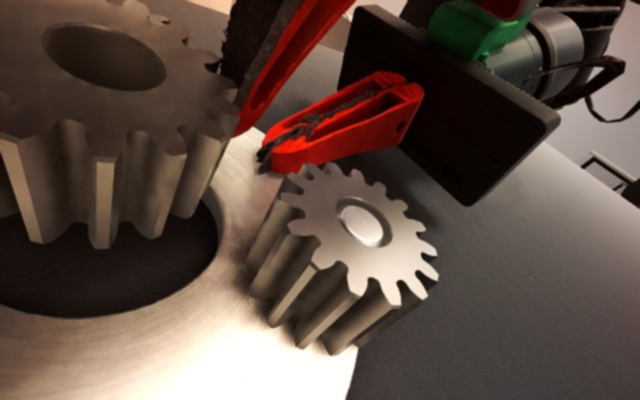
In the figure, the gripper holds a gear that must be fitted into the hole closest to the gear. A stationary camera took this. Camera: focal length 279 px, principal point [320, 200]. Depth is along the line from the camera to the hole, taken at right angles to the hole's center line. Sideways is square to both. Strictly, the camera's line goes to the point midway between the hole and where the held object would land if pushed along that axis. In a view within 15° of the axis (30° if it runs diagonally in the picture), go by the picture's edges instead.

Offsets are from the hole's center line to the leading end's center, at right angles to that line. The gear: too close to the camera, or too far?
Too far

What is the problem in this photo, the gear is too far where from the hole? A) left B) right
A

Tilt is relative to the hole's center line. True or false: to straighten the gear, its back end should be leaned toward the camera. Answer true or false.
false

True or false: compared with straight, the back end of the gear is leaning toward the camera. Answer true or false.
true

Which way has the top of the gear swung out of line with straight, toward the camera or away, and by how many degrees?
Toward the camera, 10°

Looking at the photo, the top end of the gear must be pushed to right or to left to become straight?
left

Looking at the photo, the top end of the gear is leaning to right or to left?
right

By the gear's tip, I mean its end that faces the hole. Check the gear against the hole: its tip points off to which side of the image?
Left
